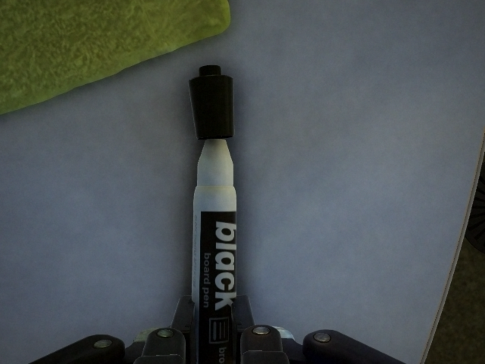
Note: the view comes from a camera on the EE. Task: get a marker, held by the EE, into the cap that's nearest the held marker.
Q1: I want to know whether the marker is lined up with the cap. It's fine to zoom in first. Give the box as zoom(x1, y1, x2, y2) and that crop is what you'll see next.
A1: zoom(140, 100, 310, 270)
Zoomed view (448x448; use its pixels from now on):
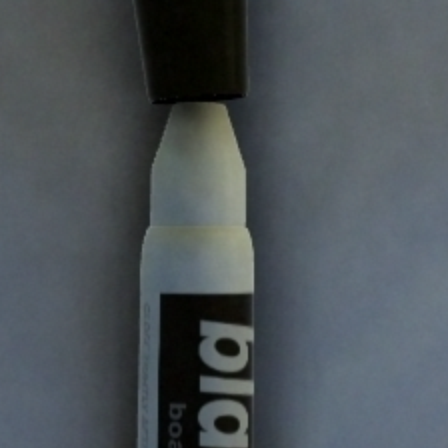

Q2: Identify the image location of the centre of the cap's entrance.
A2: (198, 97)

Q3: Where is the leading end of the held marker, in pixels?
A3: (199, 105)

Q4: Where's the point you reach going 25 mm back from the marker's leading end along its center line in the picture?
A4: (197, 268)

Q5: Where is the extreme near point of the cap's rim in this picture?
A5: (198, 93)

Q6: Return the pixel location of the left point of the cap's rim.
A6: (150, 101)

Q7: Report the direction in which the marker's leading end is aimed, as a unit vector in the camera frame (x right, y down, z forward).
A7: [0.01, -1.00, 0.04]

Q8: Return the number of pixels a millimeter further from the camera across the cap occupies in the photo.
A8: 0.6

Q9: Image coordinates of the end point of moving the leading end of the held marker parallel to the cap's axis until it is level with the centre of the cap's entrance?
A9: (198, 98)

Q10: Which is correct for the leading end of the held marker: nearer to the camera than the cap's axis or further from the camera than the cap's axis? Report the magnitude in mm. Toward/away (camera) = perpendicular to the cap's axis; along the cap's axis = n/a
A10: Hard to tell from this view: probably between 8.0 mm nearer and 8.0 mm further. A closer look or another angle would help.
